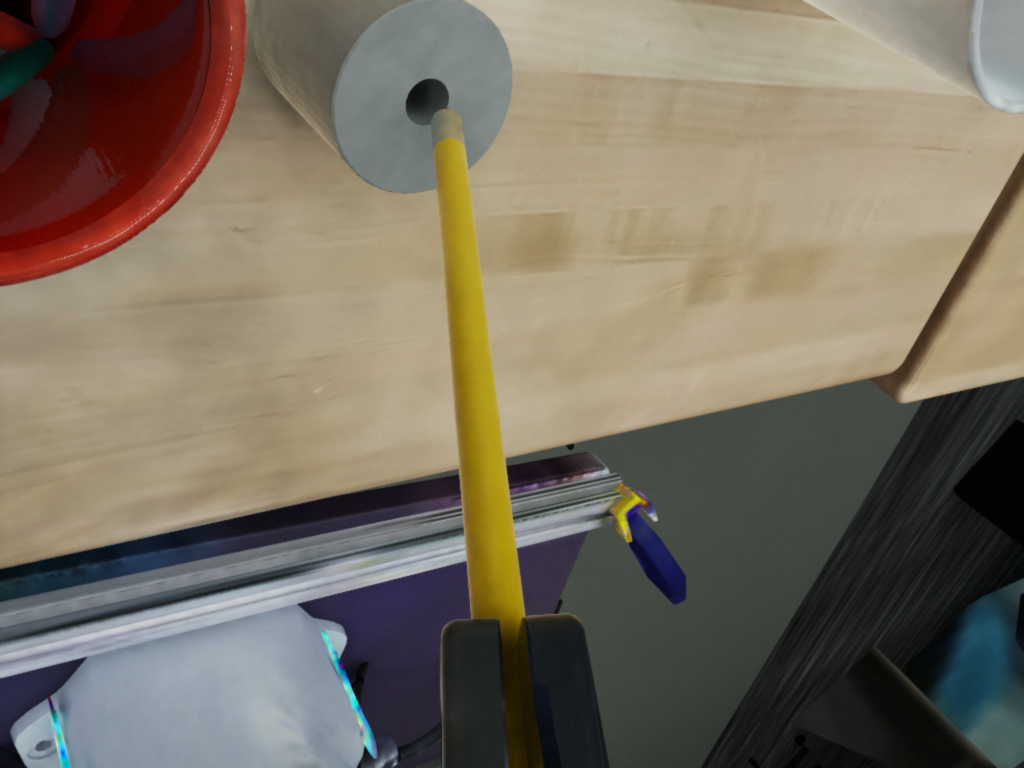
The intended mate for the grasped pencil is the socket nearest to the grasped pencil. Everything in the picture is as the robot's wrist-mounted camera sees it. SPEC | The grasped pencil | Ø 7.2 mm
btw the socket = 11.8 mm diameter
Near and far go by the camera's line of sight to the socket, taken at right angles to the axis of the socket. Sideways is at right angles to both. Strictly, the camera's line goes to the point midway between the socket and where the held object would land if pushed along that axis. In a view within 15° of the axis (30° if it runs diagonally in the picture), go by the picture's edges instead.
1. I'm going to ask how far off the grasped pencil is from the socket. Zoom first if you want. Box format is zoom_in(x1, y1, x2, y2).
zoom_in(320, 10, 560, 250)
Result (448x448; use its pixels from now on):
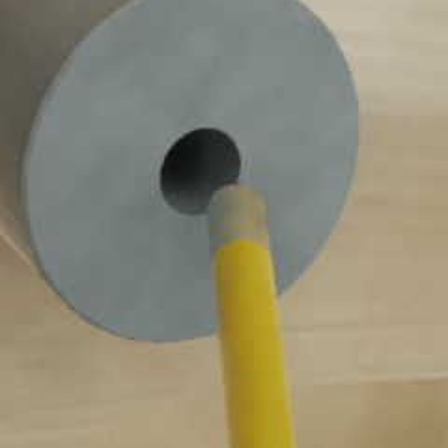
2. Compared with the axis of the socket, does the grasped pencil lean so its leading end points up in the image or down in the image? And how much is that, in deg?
20° up
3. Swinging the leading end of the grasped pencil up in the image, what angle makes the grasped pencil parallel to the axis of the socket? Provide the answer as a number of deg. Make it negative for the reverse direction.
-20
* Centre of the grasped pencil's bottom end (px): [234, 202]
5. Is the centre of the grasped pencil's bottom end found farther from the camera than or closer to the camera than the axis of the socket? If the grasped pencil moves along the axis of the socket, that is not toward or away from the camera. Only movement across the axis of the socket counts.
Closer
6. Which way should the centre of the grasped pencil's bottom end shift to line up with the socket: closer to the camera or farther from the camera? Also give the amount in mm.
3 mm farther
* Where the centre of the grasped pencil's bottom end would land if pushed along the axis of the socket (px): [186, 161]
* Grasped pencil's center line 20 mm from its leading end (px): [244, 289]
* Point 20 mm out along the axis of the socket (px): [275, 236]
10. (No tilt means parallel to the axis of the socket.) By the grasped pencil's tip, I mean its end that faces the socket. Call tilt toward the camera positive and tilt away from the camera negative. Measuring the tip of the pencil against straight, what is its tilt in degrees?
-16°
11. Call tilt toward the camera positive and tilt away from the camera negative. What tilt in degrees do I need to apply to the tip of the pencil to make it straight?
+16°
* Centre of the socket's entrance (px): [200, 172]
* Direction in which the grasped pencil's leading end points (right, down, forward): [-0.10, -0.70, 0.70]
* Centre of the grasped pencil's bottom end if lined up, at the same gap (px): [248, 213]
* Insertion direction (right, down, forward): [-0.52, -0.58, 0.63]
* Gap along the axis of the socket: 13 mm
